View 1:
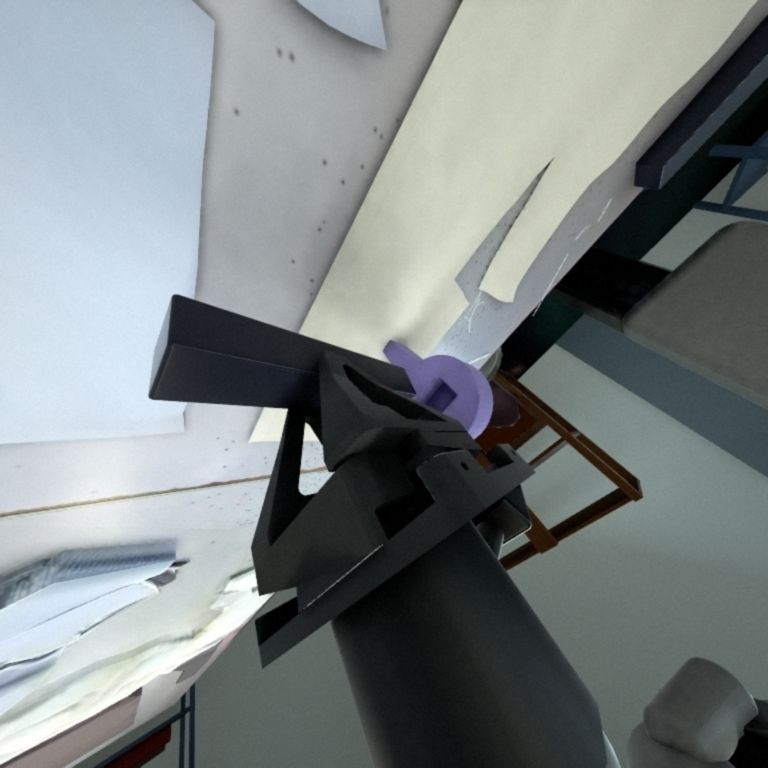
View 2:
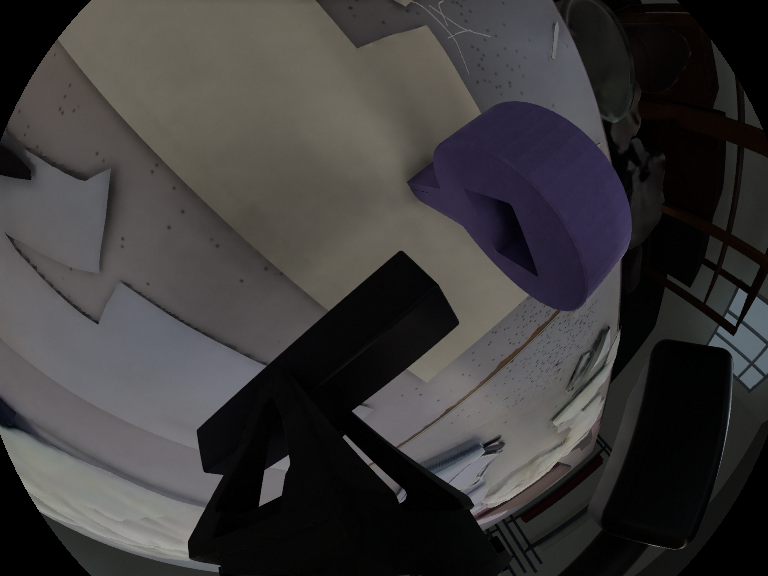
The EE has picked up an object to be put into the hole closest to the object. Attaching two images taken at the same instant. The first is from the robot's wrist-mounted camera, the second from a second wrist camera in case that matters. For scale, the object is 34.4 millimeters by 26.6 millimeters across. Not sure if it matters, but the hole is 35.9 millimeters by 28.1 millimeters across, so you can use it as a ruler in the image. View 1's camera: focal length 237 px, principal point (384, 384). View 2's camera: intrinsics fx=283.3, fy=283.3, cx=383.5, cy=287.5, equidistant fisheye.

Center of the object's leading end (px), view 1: (395, 392)
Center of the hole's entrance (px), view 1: (434, 399)
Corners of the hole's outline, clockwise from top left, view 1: (437, 374), (457, 395), (430, 425), (413, 403)
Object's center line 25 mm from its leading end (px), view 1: (375, 388)
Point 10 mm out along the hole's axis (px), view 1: (427, 398)
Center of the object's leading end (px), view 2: (432, 287)
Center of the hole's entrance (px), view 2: (502, 232)
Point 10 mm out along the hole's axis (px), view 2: (484, 248)
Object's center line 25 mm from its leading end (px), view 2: (387, 325)
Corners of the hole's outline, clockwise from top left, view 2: (462, 188), (511, 204), (539, 278), (496, 251)
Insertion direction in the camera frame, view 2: [0.76, -0.65, -0.08]
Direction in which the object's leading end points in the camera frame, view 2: [0.76, -0.65, -0.02]
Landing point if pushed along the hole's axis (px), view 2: (490, 237)
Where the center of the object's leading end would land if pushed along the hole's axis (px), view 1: (419, 396)
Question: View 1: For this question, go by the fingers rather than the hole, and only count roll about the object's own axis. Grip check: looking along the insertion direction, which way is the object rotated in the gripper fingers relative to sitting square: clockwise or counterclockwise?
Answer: Clockwise
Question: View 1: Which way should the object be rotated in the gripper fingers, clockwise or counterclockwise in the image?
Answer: Counterclockwise
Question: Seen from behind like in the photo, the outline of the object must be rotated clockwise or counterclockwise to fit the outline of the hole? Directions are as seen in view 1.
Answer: counterclockwise
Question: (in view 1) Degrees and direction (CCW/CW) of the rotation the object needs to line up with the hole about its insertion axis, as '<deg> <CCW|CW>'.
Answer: 15 CCW
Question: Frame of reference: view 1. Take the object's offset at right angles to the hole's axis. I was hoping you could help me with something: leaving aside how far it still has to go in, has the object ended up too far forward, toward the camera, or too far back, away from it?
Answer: back
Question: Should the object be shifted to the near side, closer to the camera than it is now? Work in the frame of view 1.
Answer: Yes
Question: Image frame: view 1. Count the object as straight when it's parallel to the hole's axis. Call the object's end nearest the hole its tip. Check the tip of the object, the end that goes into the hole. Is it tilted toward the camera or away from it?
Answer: Away from it
